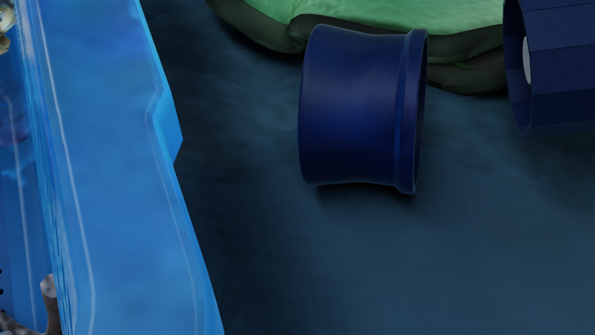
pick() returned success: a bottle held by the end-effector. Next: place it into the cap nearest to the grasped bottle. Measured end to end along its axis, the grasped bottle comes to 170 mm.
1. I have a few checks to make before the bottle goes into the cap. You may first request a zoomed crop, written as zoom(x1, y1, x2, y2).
zoom(315, 0, 595, 280)
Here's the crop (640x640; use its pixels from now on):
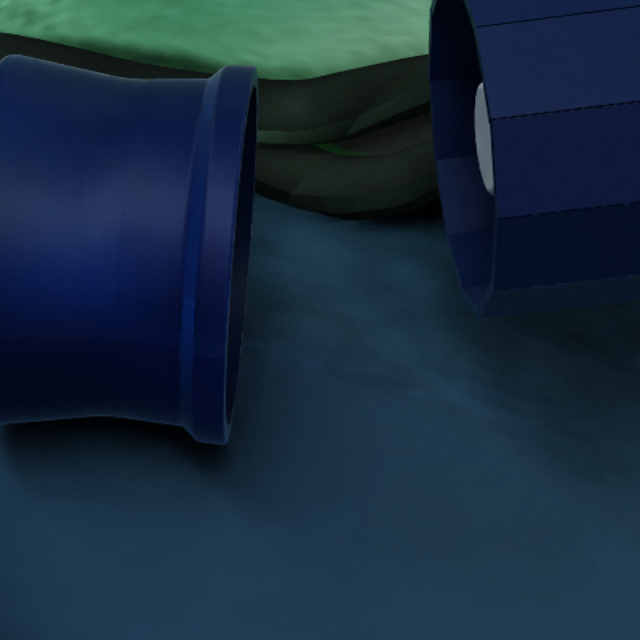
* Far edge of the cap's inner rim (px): x=249, y=252
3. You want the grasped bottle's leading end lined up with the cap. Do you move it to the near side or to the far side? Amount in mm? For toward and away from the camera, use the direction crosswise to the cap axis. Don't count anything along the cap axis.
Hard to tell from this view: probably between 0.0 mm and 13.0 mm to the far side. I'd look again from closer, or from another side.
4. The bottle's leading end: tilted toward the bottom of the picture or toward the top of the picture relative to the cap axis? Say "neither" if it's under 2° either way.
Down
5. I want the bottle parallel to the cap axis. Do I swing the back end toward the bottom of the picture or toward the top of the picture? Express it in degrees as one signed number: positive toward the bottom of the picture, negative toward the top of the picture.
10
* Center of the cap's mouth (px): x=241, y=257
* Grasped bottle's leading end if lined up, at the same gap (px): x=443, y=270
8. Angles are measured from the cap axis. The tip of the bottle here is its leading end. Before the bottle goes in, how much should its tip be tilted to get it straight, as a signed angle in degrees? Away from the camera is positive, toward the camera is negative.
+6°
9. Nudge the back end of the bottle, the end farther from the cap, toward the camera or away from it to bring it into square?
Toward the camera
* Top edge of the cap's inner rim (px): x=255, y=83
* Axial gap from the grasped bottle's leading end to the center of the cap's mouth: 24.8 mm
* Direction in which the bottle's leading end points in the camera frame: [-0.99, 0.11, 0.11]
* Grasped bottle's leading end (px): x=459, y=142
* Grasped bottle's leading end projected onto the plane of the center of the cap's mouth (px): x=247, y=131
